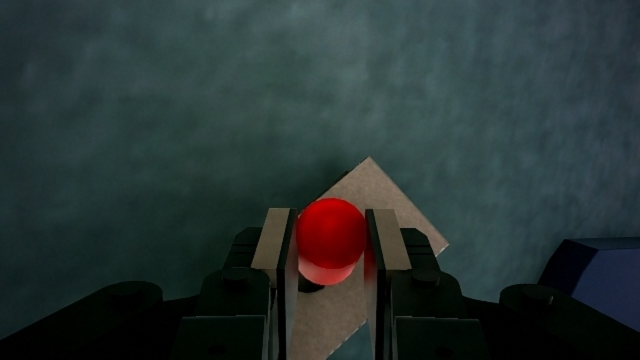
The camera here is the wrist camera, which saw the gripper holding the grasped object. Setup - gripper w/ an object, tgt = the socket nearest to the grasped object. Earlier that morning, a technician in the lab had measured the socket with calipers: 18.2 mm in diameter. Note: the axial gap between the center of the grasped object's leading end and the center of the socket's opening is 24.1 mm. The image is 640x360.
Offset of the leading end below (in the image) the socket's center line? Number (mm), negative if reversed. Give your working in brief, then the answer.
Leading end at x=325, y=254, socket at x=307, y=263
Gap along the axis ≈ 24.1 mm
Pushed straight in, it lands at x=316, y=266
Its miss has a component of 2.9 px toward the bottom of the picture
Scale that way ≈ 3.15 px/mm
Offset = 2.9 / 3.15 = 0.9 mm
Answer: 0.9
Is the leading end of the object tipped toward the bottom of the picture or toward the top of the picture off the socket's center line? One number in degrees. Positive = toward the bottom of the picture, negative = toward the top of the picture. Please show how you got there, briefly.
Leading end at x=325, y=254
20 mm back along its center line: x=329, y=239
If it were straight, that would be at x=334, y=241
The difference has a component of 2.1 px toward the top of the picture
At about 3.92 px/mm, that's 2.1 / 3.92 = 0.5 mm
Its back end leans asin(0.5 / 20) = 1° that way, so its leading end points toward the bottom of the picture
Answer: 1
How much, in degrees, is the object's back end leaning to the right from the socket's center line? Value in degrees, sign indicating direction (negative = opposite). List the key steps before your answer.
Leading end at x=325, y=254
20 mm back along its center line: x=329, y=239
If it were straight, that would be at x=334, y=241
The difference has a component of 5.0 px to the left
At about 3.94 px/mm, that's 5.0 / 3.94 = 1.3 mm
Its back end leans asin(1.3 / 20) = 4° that way, so its leading end points to the right
Answer: -4
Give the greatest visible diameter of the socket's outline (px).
58
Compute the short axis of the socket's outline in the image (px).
56
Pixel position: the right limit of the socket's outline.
x=336, y=264
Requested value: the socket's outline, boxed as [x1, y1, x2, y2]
[278, 235, 335, 292]
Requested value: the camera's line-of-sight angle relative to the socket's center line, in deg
10
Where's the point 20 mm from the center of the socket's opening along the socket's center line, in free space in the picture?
x=314, y=253
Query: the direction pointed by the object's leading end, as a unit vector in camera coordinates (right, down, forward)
[-0.05, 0.30, 0.95]
